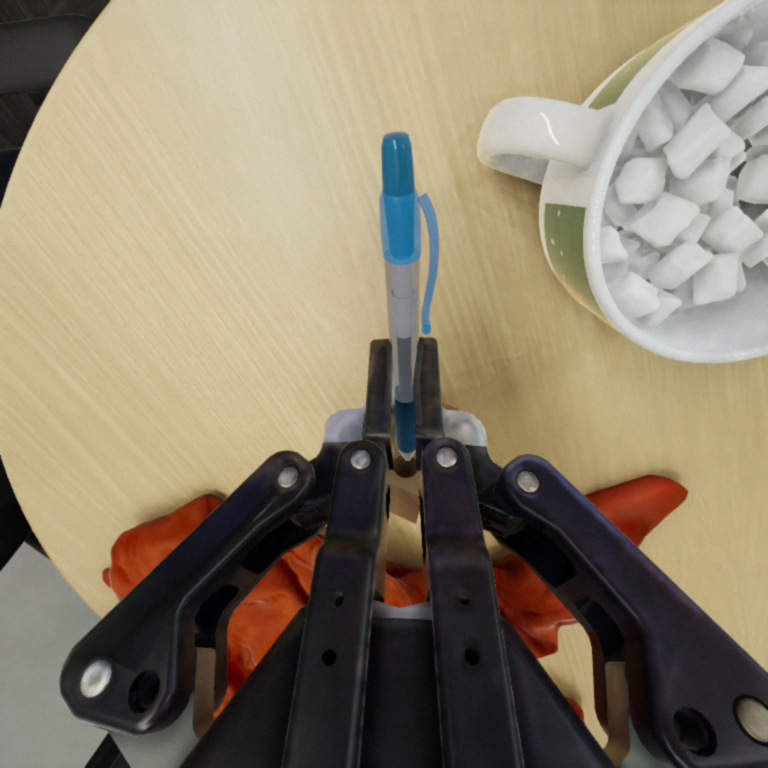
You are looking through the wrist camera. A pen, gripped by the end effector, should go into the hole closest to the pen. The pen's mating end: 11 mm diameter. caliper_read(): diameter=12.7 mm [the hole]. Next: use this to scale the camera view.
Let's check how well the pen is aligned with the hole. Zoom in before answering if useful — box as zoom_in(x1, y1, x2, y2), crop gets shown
zoom_in(350, 400, 450, 500)
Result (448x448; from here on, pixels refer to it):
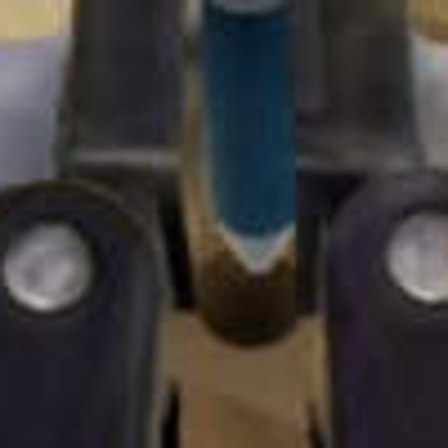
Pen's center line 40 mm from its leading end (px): [253, 54]
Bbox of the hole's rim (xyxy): [192, 246, 305, 348]
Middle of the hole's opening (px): [249, 296]
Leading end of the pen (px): [258, 266]
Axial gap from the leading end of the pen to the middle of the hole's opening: 7 mm

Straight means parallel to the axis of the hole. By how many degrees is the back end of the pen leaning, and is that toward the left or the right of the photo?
5°, toward the left.

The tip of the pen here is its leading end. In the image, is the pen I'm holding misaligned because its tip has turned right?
Yes
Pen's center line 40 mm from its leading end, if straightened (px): [294, 54]
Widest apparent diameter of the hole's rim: 113 px
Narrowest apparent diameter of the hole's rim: 101 px
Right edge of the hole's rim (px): [305, 306]
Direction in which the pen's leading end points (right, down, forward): [0.06, 0.64, 0.77]
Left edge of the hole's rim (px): [193, 285]
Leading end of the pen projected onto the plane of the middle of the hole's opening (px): [253, 297]

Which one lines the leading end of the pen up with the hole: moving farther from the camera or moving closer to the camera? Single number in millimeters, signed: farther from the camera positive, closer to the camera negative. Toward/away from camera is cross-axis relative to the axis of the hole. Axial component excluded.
0
